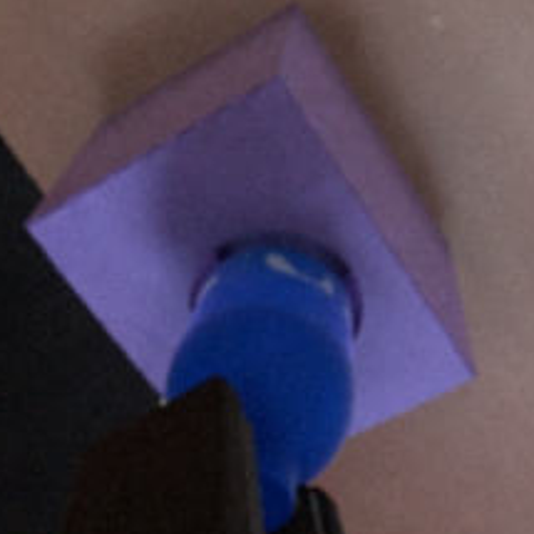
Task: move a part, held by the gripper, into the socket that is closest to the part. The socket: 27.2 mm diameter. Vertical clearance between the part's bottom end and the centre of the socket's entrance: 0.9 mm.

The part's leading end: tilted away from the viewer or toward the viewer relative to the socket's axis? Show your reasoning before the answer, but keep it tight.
If it were straight, the part would be seen about 32° from end-on
It's seen about 35° from end-on
Its rear end leans 35 - 32 = 3° away from the viewer, so its leading end points toward the viewer
=> Toward

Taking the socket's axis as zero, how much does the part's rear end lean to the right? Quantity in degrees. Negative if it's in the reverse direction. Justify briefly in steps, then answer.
Leading end at (275, 310)
20 mm back along its center line: (260, 392)
If it were straight, that would be at (265, 387)
The difference has a component of 3.7 px to the left
At about 7.39 px/mm, that's 3.7 / 7.39 = 0.5 mm
Its rear end leans asin(0.5 / 20) = 1° that way, so its leading end points to the right
=> -1

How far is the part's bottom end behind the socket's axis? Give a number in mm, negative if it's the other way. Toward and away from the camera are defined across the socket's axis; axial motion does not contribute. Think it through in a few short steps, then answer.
Leading end at (275, 310), socket at (275, 308)
Gap along the axis ≈ 0.9 mm
Pushed straight in, it lands at (276, 307)
Its miss has a component of 1.0 px toward the viewer
Scale that way ≈ 5.39 px/mm
Offset = 1.0 / 5.39 = 0.2 mm
=> -0.2
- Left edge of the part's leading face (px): (200, 297)
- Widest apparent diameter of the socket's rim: 174 px
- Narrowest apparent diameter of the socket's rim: 146 px
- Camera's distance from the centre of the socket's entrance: 13.9 cm
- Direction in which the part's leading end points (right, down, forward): [0.07, -0.35, 0.93]
